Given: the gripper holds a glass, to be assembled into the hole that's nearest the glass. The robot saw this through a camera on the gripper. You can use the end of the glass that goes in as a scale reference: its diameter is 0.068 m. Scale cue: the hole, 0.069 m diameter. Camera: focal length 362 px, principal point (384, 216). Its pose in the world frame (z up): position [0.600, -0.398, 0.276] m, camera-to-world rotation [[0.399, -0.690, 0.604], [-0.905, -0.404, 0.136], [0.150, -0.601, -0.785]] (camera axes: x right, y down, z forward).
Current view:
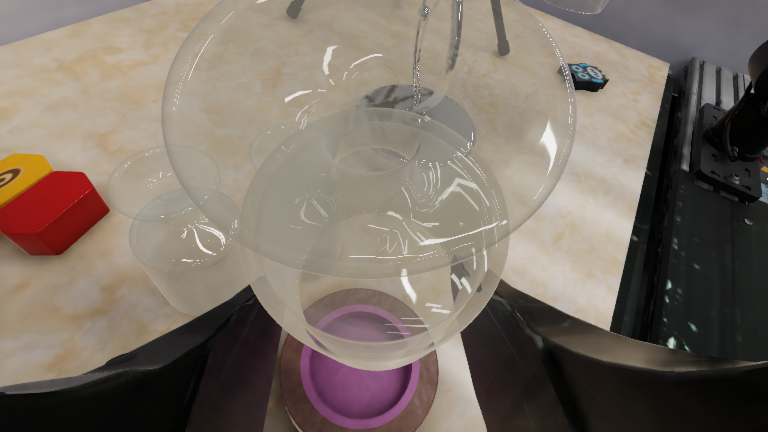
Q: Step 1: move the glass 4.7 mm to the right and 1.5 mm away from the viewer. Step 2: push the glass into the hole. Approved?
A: Not yet. Swing the glass's tail end 4° to the right and 14° away from the viewer, pivoting on its leading end. Then make that move, and push it straight in.
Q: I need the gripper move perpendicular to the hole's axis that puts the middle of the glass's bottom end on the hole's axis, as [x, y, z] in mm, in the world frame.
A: [2.1, -4.5, 0.0]
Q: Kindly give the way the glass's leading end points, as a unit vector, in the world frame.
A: [0.26, -0.03, -0.97]
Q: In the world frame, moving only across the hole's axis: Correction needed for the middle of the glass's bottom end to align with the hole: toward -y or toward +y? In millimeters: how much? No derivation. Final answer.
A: 4.5 mm -y
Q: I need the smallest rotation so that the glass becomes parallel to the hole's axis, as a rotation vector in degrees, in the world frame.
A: [2, 15, 0]
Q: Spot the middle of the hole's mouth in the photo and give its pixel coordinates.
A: (361, 360)
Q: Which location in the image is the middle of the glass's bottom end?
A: (377, 282)
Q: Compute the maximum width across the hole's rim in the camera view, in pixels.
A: 108
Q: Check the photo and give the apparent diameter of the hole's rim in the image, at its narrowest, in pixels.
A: 103
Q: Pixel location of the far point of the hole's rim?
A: (376, 313)
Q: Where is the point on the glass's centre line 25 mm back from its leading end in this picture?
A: (376, 265)
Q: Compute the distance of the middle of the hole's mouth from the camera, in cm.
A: 26.1 cm
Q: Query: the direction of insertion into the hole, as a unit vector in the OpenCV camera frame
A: [-0.15, 0.60, 0.79]
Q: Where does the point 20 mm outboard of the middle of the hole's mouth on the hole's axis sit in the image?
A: (364, 351)
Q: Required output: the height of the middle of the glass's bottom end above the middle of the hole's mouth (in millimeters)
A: 113.7
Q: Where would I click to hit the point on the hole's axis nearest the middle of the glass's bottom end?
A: (388, 283)
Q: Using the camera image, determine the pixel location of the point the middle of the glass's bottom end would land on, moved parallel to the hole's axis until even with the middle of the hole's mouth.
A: (354, 360)
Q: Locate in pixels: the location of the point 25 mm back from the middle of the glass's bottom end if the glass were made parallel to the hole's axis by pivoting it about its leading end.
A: (386, 251)
